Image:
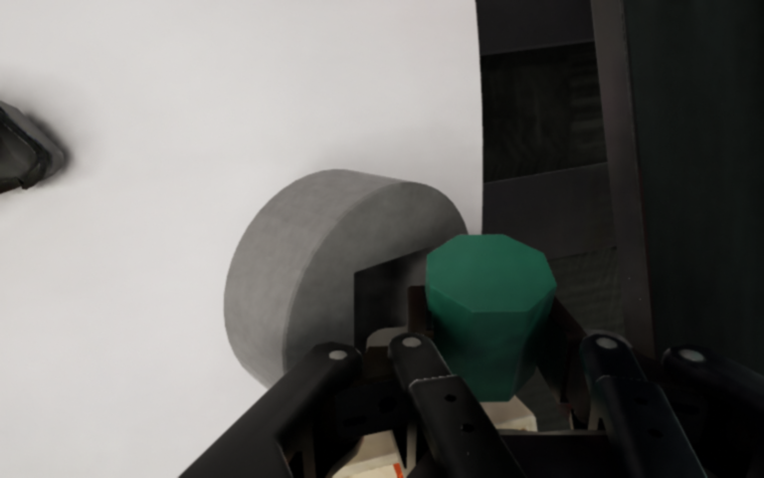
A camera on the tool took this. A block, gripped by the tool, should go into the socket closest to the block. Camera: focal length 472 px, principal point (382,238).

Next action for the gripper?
Tilt the block's back end 9 degrees up in the image and 7 degrees toward the camera, pivoting on its leading end. Roll it 13 degrees clockwise, as seen from its back end. Shift the block 13.2 mm down in the image and 5.2 mm toward the camera. Then slide it straight in.
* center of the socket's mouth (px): (395,313)
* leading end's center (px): (438,290)
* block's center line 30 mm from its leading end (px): (512,334)
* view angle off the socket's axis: 51 degrees
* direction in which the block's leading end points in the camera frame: [-0.69, -0.40, 0.60]
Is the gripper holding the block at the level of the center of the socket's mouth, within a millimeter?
no
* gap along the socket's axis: 9.7 mm
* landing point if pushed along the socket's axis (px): (418,282)
